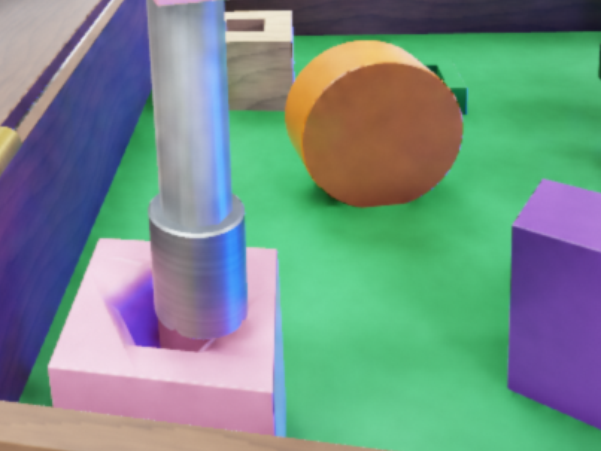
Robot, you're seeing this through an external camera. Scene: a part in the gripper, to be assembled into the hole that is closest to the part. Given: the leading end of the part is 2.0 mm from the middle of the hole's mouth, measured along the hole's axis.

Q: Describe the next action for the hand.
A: Move the part 0.0035 m left and 0.0038 m away from the camera. Then guide it straight in.
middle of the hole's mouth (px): (172, 302)
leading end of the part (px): (201, 307)
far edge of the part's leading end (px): (197, 277)
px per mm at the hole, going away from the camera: 5.2
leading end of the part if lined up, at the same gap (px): (171, 288)
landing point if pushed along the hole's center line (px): (202, 321)
